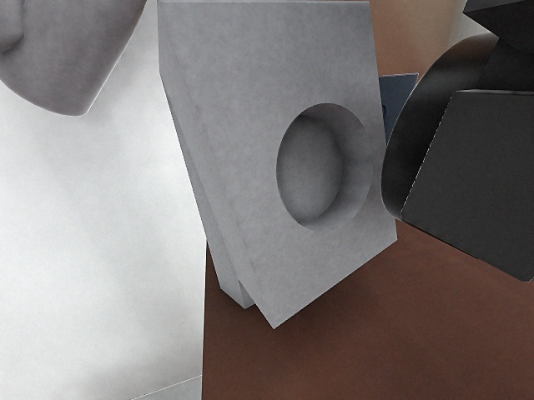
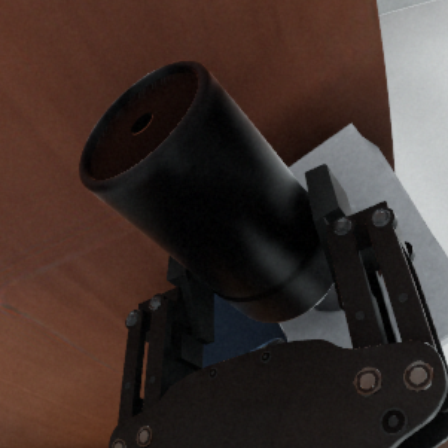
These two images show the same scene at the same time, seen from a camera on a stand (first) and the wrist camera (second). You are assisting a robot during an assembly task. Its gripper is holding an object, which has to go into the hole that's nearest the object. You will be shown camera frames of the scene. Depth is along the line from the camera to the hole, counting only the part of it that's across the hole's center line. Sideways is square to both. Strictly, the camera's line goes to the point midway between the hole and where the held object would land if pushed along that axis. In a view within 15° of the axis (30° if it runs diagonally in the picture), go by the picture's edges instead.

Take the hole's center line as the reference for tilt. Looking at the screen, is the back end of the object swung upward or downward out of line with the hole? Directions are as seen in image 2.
upward
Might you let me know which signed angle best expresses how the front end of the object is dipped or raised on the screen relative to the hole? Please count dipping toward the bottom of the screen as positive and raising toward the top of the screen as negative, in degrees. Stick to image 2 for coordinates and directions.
+11.0°
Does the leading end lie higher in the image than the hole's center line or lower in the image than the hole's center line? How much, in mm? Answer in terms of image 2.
12 mm lower
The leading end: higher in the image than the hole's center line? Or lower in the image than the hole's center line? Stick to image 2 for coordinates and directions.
lower
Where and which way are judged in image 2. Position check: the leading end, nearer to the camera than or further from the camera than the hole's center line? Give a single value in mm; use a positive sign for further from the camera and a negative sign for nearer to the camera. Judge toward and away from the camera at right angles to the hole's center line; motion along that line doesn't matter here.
2
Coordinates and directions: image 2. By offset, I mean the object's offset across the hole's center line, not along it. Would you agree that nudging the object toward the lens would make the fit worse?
No
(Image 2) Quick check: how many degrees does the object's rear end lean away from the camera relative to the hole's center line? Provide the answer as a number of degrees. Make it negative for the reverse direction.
13.1
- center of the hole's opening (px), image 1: (331, 170)
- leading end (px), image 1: (439, 143)
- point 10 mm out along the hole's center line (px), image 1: (354, 170)
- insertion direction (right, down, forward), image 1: [-0.45, -0.12, 0.88]
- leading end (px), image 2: (283, 264)
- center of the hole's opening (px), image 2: (329, 255)
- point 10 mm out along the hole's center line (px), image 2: (321, 249)
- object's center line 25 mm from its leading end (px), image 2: (245, 227)
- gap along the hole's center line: 27 mm
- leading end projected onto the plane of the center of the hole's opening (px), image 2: (310, 278)
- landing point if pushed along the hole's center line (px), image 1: (351, 151)
